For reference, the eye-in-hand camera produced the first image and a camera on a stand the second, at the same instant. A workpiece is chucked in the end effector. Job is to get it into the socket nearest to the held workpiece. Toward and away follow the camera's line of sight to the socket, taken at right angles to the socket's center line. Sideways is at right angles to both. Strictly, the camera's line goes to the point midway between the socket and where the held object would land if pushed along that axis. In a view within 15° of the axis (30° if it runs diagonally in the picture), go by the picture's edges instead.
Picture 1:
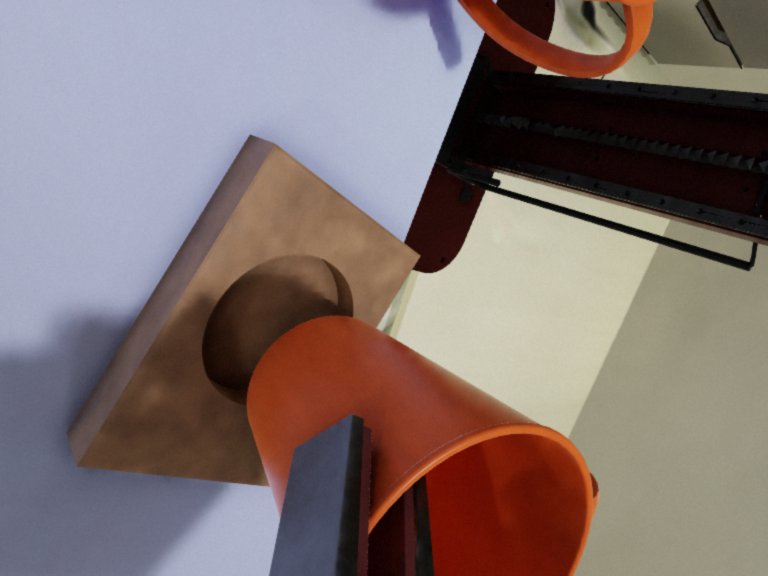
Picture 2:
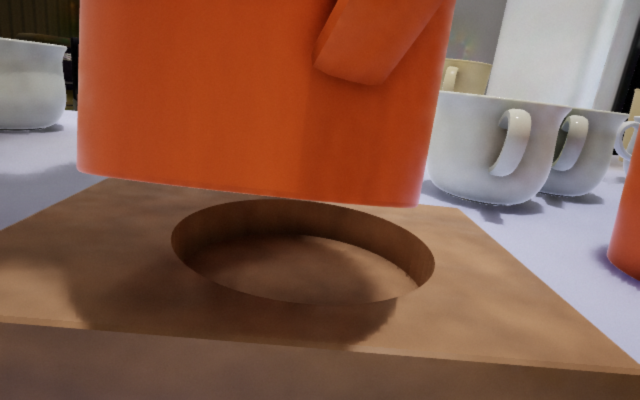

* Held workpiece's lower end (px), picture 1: [326, 390]
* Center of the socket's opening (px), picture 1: [285, 333]
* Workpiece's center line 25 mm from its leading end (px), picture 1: [349, 418]
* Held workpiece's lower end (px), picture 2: [257, 189]
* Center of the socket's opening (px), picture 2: [305, 237]
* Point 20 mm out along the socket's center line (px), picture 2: [313, 167]
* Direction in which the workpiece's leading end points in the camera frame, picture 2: [-0.11, 0.99, 0.03]
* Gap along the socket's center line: 18 mm
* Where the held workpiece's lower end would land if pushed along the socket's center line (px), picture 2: [252, 265]
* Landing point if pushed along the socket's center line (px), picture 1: [304, 369]

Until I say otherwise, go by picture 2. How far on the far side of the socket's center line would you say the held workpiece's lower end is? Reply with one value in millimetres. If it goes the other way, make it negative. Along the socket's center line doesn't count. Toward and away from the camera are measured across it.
-21

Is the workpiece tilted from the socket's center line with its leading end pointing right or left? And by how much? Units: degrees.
1° left

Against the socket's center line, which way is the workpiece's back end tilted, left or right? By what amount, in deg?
1° right

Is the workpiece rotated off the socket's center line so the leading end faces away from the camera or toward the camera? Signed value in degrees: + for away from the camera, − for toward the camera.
-14

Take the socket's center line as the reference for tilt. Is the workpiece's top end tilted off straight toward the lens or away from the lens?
Away from the lens, 14 degrees.
